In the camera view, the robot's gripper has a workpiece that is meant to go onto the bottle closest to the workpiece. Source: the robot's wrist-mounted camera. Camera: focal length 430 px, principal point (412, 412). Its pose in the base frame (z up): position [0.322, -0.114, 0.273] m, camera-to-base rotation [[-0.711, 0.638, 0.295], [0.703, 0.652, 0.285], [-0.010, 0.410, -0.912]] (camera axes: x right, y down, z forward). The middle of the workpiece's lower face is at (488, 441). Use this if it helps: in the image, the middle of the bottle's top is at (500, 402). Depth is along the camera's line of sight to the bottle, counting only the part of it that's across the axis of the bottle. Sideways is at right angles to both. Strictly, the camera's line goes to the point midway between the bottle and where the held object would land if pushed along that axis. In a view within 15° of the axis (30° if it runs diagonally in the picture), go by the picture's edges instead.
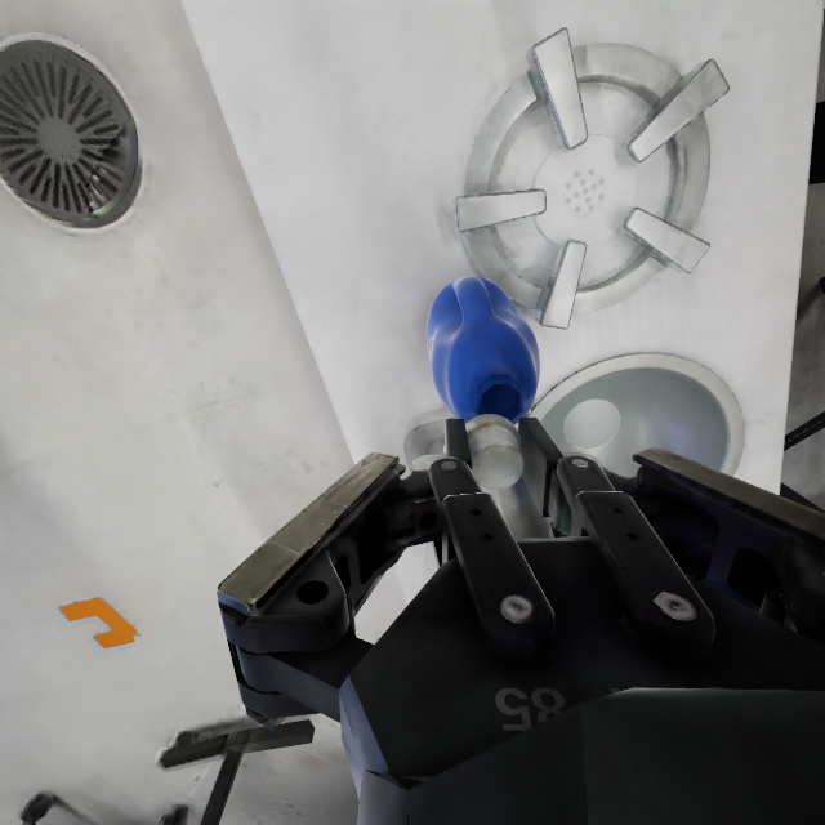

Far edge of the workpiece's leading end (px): (497, 466)
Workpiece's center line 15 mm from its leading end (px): (493, 457)
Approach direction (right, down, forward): [0.01, -0.41, 0.91]
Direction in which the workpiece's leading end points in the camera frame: [0.02, -0.34, 0.94]
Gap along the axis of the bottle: 3.4 mm
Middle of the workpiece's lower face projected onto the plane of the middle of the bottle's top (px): (486, 437)
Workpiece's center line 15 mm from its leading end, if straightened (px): (493, 459)

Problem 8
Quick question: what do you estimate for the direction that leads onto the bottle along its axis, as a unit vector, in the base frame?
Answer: [0.00, 0.00, -1.00]

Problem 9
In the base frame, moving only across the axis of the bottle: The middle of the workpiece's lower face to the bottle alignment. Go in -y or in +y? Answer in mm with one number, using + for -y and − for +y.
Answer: 8.0

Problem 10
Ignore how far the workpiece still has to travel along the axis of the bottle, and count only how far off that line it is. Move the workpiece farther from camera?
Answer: No

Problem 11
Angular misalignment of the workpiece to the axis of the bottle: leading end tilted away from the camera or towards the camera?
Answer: Away

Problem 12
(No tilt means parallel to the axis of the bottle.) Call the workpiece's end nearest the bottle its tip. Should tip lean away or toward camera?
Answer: toward

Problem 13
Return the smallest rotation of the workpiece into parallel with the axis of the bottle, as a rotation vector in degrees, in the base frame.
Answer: [-4, 3, 0]
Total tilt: 4°
